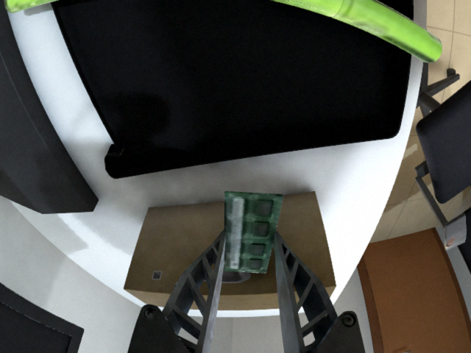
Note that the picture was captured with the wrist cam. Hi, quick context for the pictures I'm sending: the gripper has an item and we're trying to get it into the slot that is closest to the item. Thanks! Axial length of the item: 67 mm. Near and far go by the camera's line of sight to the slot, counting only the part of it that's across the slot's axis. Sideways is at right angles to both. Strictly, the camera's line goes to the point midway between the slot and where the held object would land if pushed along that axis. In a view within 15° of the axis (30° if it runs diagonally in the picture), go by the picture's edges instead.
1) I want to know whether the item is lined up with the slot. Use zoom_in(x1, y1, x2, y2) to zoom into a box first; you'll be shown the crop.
zoom_in(120, 163, 310, 353)
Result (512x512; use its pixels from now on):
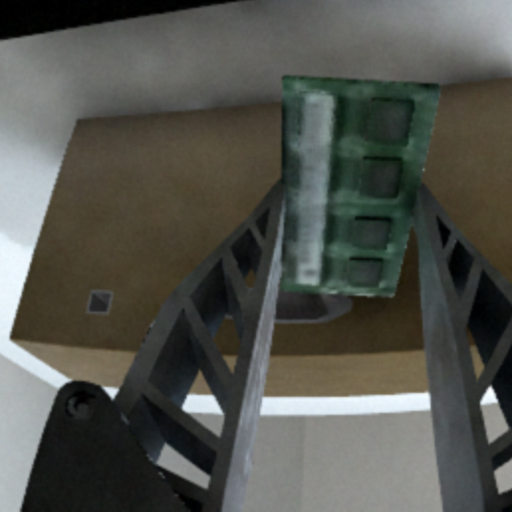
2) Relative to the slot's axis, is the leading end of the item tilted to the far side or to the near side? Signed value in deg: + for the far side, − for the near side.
-3
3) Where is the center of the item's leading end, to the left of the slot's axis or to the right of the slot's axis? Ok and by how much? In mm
15.4 mm right
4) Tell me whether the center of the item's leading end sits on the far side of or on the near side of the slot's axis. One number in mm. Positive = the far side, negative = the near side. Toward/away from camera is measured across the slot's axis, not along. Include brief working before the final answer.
Leading end at (337, 293), slot at (277, 305)
Gap along the axis ≈ 14.3 mm
Pushed straight in, it lands at (345, 313)
Its miss has a component of 38.2 px to the near side
Scale that way ≈ 3.27 px/mm
Offset = 38.2 / 3.27 = 11.7 mm
So: -11.7
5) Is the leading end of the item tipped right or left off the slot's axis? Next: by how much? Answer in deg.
16° left
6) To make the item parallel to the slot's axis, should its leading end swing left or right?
right
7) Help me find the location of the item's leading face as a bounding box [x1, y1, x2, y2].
[280, 288, 393, 297]
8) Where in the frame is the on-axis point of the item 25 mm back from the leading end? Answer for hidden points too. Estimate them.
(345, 231)
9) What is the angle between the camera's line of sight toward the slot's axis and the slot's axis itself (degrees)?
26
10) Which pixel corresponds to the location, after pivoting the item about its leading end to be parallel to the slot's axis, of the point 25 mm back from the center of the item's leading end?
(319, 248)
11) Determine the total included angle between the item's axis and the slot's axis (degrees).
16
